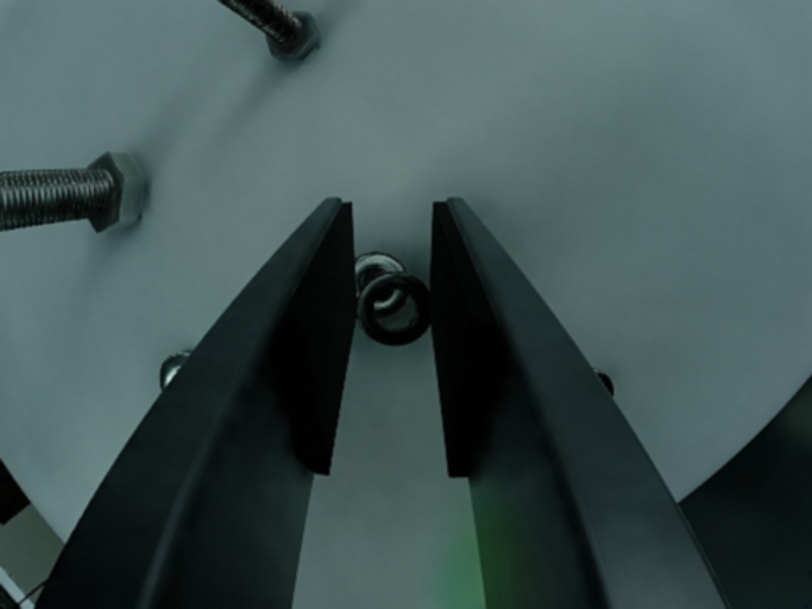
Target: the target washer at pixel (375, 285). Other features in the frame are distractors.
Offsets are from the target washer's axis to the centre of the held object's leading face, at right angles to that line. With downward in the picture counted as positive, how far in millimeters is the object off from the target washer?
+2.6 mm

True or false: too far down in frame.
True

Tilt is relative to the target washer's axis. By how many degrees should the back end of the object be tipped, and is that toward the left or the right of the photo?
10°, toward the left.

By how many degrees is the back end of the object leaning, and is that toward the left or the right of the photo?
10°, toward the right.

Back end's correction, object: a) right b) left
b

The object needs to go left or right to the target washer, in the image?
Left

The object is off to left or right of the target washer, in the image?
Right
